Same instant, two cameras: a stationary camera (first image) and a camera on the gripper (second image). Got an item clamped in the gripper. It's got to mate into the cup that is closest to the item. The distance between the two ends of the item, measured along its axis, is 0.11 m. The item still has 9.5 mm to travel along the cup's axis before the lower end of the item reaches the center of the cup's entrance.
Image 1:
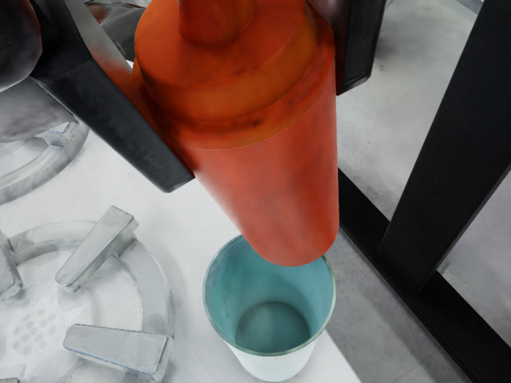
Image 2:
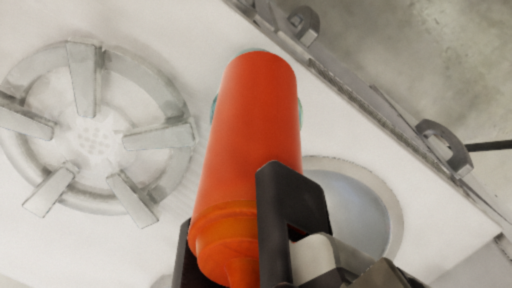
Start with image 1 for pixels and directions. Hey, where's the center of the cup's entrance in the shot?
(268, 285)
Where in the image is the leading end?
(291, 221)
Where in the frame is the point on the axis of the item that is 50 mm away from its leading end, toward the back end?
(265, 152)
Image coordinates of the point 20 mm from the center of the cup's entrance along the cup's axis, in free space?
(266, 259)
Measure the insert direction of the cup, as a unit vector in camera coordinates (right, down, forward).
[0.06, 0.60, 0.80]
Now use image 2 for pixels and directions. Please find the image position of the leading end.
(259, 83)
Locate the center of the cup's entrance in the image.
(256, 119)
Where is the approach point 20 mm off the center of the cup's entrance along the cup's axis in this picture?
(257, 138)
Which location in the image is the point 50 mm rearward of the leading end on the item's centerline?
(253, 161)
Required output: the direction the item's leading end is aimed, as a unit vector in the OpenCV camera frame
[0.05, -0.67, 0.74]
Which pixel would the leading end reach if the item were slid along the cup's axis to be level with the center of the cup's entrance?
(258, 77)
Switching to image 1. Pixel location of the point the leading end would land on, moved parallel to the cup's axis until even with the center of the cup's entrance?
(291, 234)
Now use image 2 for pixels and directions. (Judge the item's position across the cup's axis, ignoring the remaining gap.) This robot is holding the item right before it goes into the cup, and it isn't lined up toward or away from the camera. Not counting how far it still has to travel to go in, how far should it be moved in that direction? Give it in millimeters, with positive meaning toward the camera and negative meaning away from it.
-22.2 mm
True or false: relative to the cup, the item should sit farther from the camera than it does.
True
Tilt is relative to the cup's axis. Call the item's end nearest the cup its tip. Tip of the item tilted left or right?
Right
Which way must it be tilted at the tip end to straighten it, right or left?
left
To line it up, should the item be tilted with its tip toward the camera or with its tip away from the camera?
Tilt it 14° with its tip away from the camera.
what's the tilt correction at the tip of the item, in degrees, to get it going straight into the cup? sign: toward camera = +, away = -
-14°
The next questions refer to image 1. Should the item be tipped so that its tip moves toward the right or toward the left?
Its tip should move toward the left.
